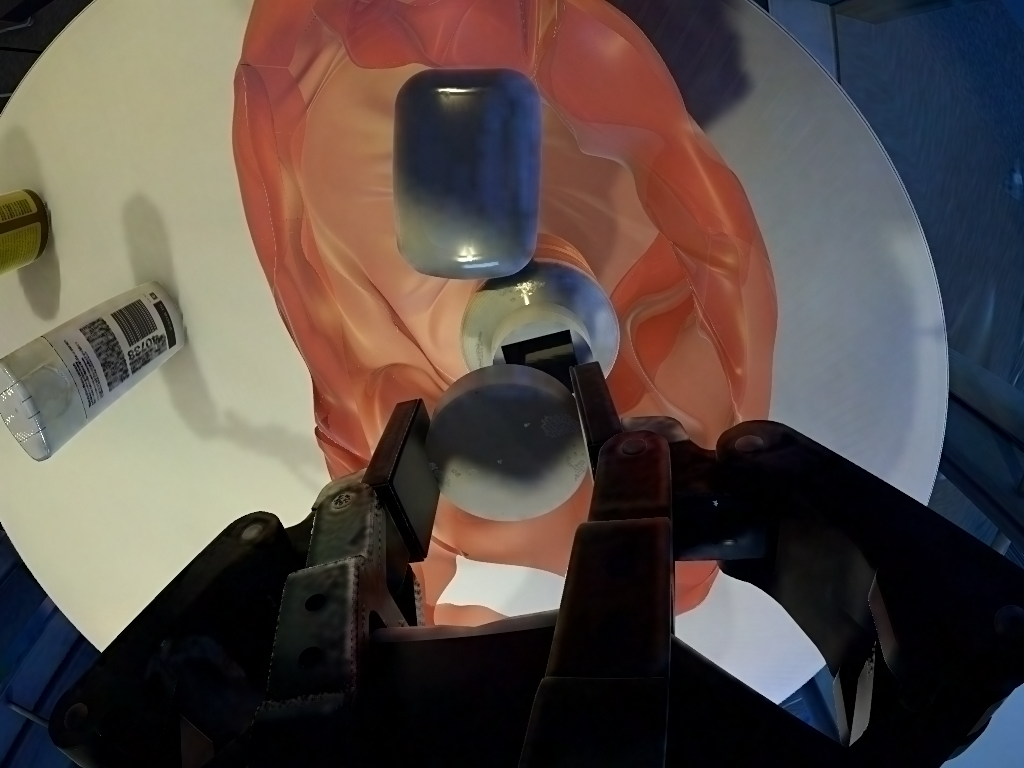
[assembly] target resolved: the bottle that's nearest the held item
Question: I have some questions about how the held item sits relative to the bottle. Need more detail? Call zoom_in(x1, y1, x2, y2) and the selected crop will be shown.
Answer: zoom_in(370, 240, 640, 510)
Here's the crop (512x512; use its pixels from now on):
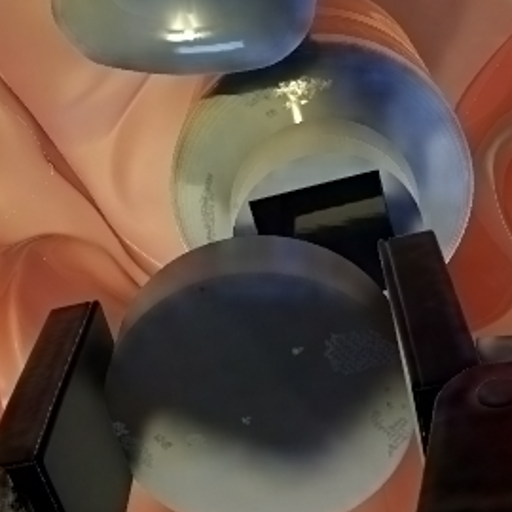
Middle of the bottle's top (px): (329, 244)
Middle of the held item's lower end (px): (261, 370)
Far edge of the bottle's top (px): (331, 330)
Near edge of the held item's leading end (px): (252, 235)
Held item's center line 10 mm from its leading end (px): (260, 411)
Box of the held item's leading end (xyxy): [115, 235, 406, 485]
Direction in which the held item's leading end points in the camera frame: [0.00, -0.43, 0.90]
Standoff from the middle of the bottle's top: 30.5 mm
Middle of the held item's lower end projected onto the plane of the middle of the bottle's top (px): (263, 271)
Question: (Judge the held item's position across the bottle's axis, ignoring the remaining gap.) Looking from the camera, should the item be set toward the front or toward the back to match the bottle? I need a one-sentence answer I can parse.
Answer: It should be set toward the front.
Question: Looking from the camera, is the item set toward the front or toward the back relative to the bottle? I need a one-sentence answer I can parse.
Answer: It is set toward the back.
